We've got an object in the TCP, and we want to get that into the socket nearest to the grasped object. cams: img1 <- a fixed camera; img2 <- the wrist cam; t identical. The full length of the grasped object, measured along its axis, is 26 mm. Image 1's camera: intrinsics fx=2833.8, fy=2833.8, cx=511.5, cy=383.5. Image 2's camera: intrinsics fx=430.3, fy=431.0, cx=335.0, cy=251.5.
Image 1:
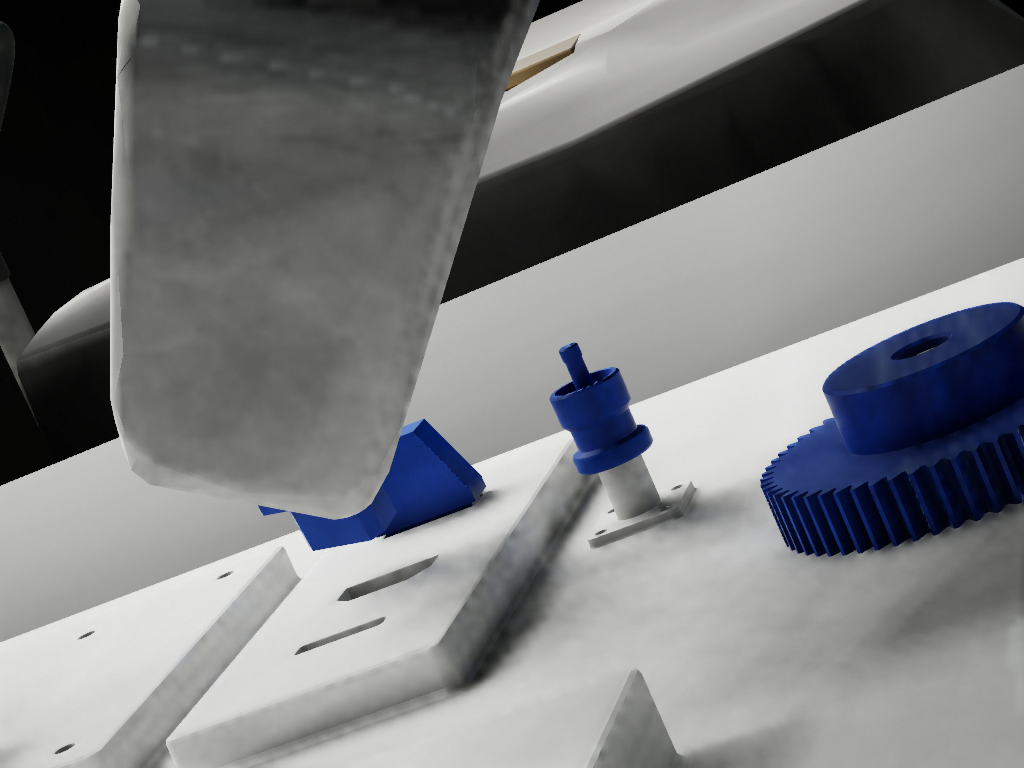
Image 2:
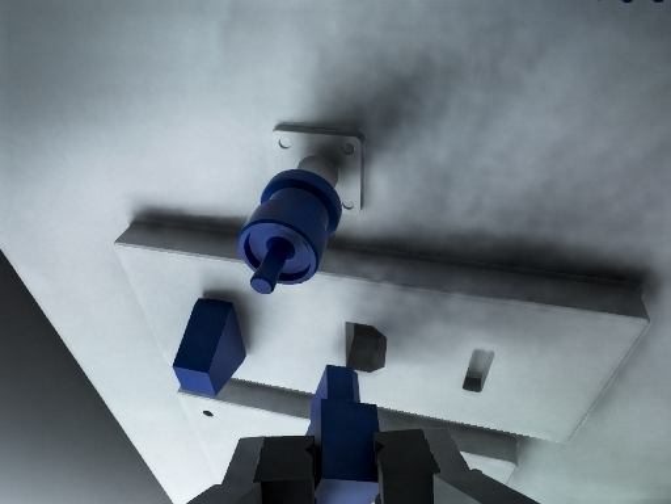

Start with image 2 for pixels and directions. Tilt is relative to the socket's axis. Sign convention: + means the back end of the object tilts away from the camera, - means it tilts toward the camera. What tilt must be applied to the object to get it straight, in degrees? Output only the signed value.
+4
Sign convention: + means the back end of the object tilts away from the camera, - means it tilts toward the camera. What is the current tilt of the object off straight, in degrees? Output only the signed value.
-4
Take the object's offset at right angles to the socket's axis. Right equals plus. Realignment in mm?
4.8 mm
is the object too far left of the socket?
yes
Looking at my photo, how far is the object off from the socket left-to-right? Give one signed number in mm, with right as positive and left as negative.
-4.8 mm
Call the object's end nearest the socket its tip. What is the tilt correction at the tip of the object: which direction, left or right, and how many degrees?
Right, 15°
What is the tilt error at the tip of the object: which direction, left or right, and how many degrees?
Left, 15°
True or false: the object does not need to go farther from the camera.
True
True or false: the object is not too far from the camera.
False
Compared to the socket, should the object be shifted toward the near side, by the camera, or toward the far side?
Toward the near side, 5.4 mm.
